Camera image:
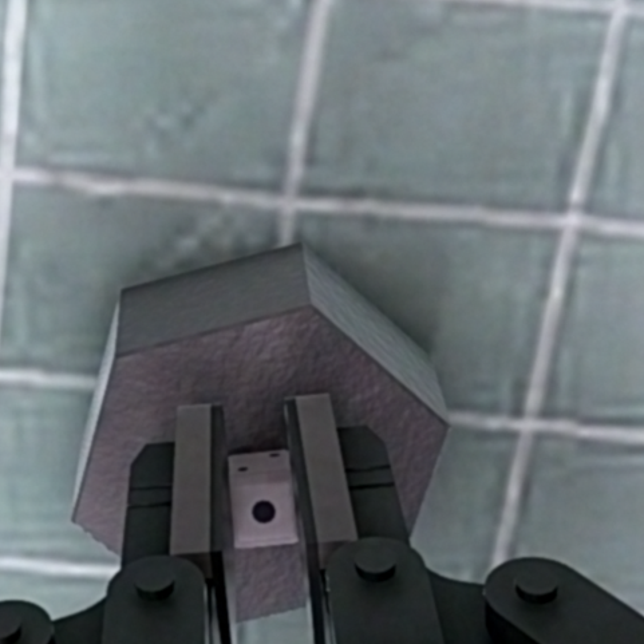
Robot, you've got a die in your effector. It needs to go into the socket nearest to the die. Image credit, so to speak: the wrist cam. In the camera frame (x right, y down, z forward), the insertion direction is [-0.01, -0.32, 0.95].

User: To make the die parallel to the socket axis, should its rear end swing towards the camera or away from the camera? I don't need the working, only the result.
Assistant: Away
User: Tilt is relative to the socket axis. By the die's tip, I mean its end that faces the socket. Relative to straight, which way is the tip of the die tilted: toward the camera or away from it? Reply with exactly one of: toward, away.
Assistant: away
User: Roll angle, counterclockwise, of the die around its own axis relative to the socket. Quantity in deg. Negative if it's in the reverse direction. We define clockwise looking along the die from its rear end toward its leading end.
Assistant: -10
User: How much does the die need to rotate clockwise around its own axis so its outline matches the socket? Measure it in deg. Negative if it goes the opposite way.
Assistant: -10
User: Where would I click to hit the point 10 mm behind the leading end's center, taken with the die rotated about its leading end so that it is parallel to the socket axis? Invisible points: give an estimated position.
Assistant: (264, 525)
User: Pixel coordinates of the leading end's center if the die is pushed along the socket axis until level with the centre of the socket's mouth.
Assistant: (261, 476)
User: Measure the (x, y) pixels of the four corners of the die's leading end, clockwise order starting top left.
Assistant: (222, 453), (293, 446), (301, 516), (230, 523)
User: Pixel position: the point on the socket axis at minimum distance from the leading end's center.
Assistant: (259, 484)
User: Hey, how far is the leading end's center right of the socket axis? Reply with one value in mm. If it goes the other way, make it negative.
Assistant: 0.3
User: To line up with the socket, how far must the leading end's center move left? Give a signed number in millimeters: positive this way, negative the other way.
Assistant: 0.3
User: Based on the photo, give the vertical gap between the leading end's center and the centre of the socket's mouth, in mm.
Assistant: 2.1
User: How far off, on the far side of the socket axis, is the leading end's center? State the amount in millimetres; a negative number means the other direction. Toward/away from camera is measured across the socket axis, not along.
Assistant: 0.2
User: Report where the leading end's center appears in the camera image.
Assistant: (261, 485)
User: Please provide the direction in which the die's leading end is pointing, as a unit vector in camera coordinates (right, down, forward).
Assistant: [0.02, -0.05, 1.00]
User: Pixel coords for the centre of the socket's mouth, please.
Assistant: (259, 476)
